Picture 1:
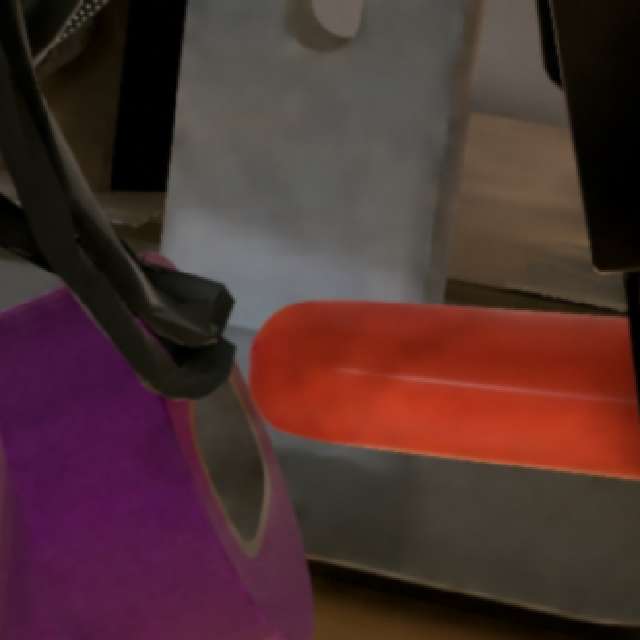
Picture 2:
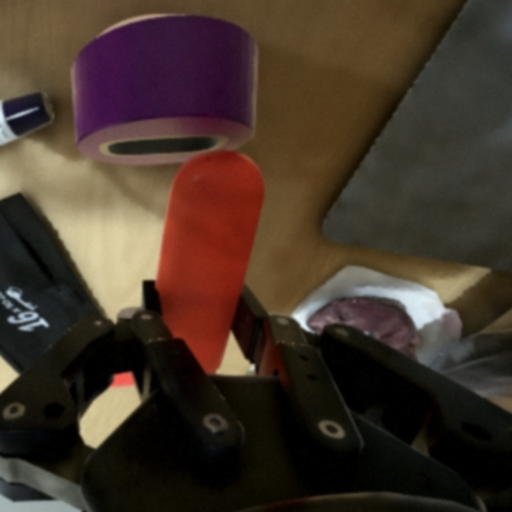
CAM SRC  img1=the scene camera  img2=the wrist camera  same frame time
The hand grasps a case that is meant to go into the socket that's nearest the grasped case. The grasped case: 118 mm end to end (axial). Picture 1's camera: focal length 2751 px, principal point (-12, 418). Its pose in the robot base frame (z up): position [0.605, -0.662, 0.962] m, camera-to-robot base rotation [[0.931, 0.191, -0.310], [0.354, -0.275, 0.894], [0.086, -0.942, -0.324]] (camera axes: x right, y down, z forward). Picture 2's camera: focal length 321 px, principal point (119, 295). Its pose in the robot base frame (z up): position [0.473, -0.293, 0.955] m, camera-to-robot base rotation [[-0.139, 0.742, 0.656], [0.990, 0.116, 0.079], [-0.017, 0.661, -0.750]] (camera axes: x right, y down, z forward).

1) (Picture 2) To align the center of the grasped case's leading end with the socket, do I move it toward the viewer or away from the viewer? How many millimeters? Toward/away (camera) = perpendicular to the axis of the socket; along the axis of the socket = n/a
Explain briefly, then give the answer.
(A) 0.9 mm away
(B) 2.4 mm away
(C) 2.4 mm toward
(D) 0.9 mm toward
Picture 2: leading end at (224, 151), socket at (161, 146)
Picture 1: leading end at (251, 361), socket at (230, 448)
Let g be the gap along the axis, d the offset away from picture 2's camera, and s the offset to the right in picture 2
s ≈ 22.7 mm
In picture 2 it looks 3.2 mm out along the axis: 0.97 g + 0.23 d - 0.02 s = 3.2
In picture 1 it looks -11.9 mm across the axis (down is positive): 0.9 d - 0.43 s = -11.9
Solving: g = 4.3 mm, d = -2.4 mm
=> B

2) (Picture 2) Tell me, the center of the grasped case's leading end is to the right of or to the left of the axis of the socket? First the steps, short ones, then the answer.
Leading end at (224, 151), socket at (161, 146)
Gap along the axis ≈ 4.3 mm
Pushed straight in, it lands at (224, 139)
Its miss has a component of 62.6 px to the right
Scale that way ≈ 2.76 px/mm
Offset = 62.6 / 2.76 = 22.7 mm
=> right

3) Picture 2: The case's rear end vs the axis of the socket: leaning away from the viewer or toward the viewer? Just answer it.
away

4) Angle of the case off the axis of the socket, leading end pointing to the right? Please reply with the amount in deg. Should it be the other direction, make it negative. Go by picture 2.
8
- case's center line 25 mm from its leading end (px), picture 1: (408, 375)
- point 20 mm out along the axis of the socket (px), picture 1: (351, 402)
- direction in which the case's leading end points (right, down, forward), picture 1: [-0.97, -0.10, 0.21]
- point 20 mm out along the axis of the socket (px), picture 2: (162, 200)
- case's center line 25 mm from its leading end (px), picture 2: (211, 216)
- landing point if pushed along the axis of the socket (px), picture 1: (226, 370)
